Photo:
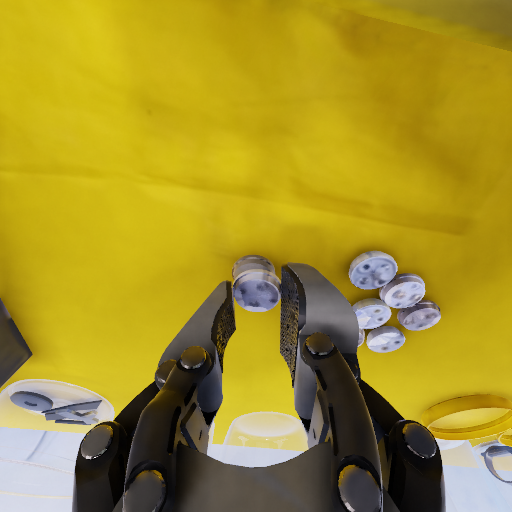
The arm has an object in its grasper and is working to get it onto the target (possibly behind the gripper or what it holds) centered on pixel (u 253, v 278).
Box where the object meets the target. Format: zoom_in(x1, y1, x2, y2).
zoom_in(220, 220, 320, 320)
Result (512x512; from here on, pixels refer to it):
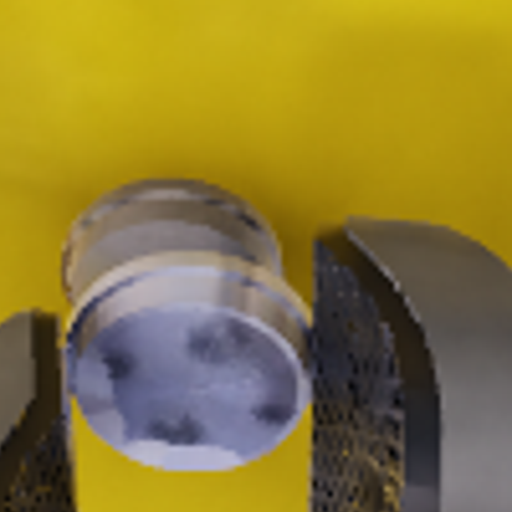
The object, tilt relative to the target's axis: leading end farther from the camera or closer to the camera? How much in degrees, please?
Farther, 2.0 degrees
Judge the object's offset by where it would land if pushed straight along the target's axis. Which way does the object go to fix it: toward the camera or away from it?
Away from the camera, 6.6 mm.
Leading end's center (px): [192, 346]
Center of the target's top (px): [170, 299]
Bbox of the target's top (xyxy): [69, 220, 271, 371]
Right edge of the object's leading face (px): [319, 352]
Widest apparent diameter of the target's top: 203 px
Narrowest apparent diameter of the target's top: 150 px
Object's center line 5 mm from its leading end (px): [190, 380]
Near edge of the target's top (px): [172, 220]
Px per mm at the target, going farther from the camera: 6.5
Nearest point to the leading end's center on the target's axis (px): [166, 390]
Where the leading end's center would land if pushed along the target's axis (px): [194, 256]
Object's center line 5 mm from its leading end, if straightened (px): [191, 382]
